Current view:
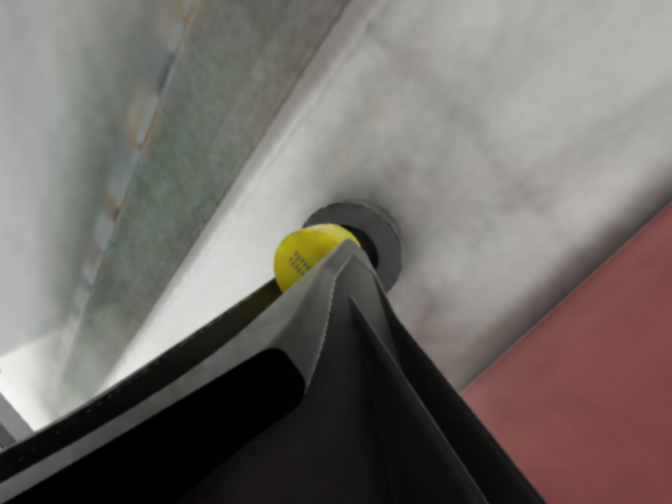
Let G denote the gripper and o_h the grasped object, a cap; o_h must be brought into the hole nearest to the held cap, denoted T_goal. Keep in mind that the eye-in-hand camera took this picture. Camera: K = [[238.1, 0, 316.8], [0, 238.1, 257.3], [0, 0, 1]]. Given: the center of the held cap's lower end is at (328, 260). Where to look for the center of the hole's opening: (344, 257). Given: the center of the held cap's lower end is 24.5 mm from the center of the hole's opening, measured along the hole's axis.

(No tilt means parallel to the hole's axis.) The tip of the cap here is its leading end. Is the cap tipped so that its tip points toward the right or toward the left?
Its tip points toward the right.
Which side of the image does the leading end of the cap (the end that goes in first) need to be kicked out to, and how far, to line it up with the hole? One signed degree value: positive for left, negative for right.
4°
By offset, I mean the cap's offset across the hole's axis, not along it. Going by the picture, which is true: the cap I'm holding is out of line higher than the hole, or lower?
higher
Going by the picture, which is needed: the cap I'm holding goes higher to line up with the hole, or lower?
lower
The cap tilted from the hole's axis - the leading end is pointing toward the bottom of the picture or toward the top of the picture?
Down
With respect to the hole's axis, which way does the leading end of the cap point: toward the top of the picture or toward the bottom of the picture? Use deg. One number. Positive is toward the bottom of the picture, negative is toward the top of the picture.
5
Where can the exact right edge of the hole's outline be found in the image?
(378, 262)
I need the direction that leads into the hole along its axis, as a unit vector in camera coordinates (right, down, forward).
[0.37, -0.33, 0.87]
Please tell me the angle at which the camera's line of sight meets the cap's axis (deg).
27°
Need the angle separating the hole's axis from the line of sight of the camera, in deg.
25°
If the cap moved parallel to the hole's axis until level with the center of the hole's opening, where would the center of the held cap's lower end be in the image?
(344, 244)
